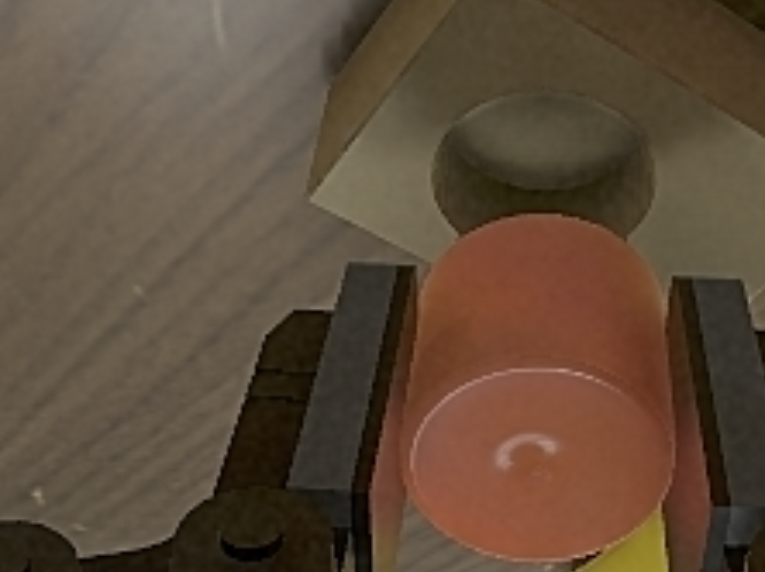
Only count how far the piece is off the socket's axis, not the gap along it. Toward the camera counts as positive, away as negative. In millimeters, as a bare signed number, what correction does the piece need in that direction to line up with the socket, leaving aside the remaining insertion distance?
-2.0
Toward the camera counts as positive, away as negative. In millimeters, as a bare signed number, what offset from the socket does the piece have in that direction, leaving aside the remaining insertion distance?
2.0
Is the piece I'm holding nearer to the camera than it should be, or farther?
It's nearer than it should be.
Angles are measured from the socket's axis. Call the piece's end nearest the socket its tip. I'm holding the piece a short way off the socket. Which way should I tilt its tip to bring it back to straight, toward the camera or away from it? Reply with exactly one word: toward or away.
toward
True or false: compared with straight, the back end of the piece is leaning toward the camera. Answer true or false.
true
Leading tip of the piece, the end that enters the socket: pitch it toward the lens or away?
Toward the lens
